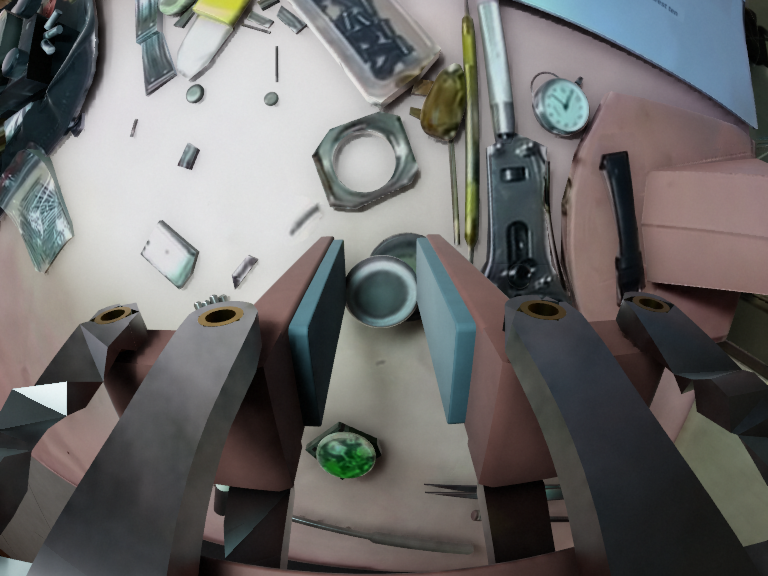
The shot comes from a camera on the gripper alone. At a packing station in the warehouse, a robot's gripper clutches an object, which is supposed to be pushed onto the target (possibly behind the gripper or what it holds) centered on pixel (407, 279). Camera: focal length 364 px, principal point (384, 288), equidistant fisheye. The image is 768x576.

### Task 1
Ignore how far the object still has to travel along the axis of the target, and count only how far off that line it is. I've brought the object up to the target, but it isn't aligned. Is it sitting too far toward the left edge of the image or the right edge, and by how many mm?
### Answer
The left edge, 9.7 mm

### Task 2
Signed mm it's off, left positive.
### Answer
9.7 mm

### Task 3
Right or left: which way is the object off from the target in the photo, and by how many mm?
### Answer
Left, 9.7 mm

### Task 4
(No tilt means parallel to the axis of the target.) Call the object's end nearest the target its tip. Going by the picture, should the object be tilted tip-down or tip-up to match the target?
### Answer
tip-down

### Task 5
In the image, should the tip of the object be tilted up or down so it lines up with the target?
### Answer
down
